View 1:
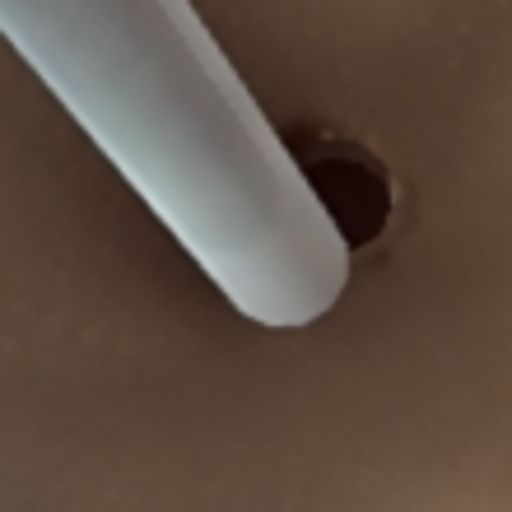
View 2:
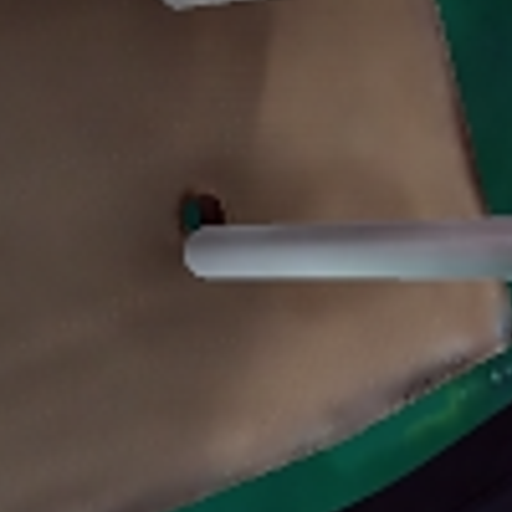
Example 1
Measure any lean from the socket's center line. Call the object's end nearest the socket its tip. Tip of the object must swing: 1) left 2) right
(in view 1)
1
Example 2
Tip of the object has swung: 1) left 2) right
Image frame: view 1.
2
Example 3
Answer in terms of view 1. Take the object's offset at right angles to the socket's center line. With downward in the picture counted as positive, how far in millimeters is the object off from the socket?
+3 mm
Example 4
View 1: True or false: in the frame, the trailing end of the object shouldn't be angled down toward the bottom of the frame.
False
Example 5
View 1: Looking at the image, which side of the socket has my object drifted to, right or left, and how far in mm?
Left, 2 mm
